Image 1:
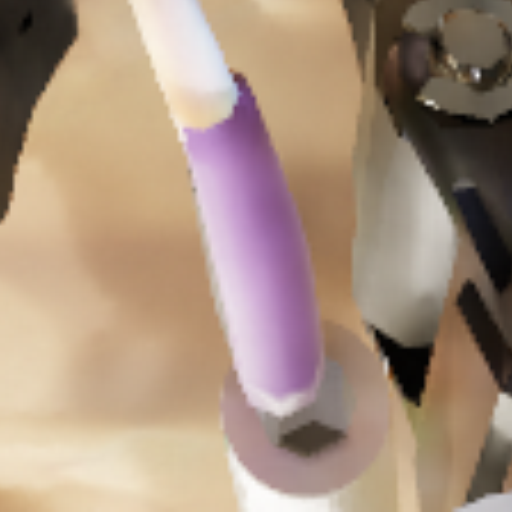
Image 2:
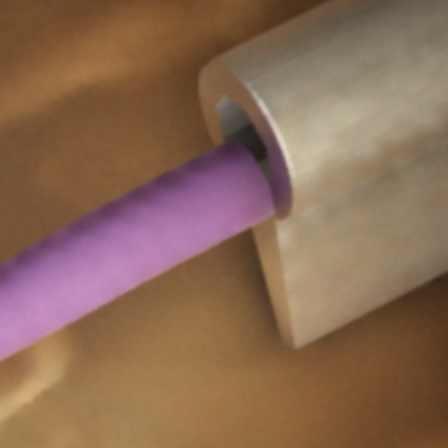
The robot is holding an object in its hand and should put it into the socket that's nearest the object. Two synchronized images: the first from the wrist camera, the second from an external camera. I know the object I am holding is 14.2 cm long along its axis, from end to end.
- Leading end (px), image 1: (281, 369)
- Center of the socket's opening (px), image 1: (305, 402)
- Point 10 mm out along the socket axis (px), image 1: (300, 367)
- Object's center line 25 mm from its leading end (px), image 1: (265, 276)
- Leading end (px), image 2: (250, 178)
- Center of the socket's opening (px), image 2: (243, 142)
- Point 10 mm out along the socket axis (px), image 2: (180, 174)
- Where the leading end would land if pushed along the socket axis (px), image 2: (254, 176)
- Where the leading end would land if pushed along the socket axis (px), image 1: (281, 371)

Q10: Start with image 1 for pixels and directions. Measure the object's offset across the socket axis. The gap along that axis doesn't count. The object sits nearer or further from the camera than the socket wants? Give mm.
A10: Further, 4.7 mm.

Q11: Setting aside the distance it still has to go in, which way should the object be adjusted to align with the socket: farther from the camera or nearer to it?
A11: Nearer

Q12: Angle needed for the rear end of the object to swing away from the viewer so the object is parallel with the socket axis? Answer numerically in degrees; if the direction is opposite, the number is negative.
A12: -1

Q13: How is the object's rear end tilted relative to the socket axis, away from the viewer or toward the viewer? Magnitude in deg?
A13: Away, 1°

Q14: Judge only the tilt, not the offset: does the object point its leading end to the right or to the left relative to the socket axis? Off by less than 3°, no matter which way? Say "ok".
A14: ok
